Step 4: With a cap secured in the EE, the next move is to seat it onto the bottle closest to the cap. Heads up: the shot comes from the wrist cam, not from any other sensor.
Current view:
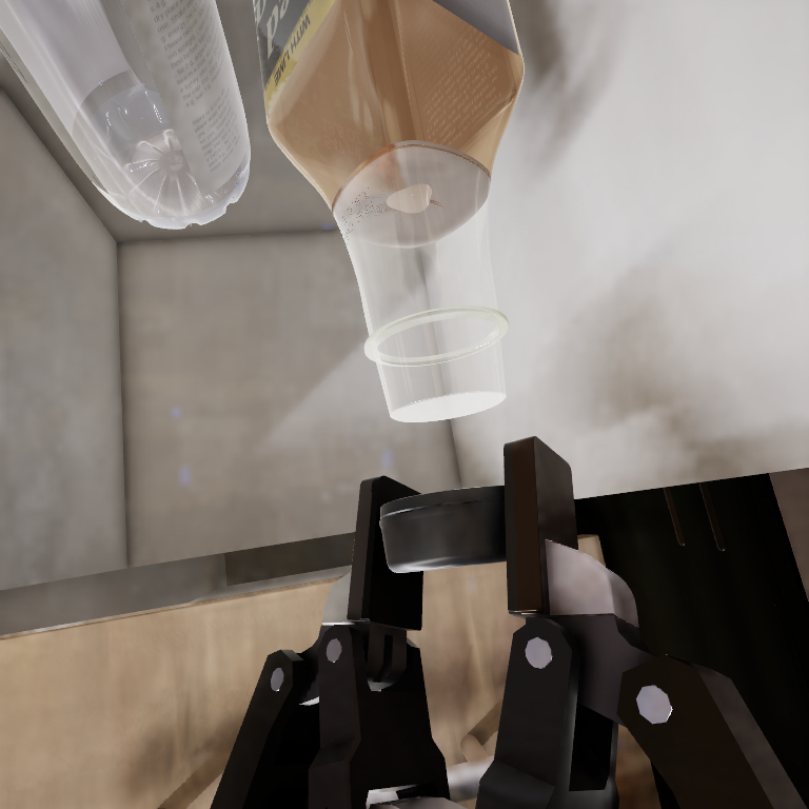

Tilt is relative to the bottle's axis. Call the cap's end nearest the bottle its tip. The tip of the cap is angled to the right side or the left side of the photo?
It is angled to the right side.
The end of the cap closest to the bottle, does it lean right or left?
It leans right.
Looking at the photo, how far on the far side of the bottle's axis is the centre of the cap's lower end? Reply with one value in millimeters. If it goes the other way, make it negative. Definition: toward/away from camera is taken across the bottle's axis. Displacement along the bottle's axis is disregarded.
1.6
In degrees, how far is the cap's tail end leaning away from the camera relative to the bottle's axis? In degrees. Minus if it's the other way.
-5
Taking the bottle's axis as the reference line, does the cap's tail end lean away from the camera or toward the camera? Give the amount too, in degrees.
Toward, 5 degrees
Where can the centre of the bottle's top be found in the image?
(448, 409)
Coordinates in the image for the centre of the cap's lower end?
(457, 499)
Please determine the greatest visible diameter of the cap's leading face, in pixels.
157 px
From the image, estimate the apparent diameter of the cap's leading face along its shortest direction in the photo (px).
18 px
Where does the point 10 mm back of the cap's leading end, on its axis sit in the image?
(462, 539)
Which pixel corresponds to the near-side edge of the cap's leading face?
(455, 488)
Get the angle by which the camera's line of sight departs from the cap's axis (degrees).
83 degrees
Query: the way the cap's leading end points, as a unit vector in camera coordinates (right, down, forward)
[-0.10, -0.95, 0.30]
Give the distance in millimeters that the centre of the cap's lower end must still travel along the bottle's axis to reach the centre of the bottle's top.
23.2 mm
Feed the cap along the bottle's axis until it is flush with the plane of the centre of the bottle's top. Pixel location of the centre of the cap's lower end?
(441, 411)
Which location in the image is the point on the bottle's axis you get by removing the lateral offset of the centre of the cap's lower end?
(463, 497)
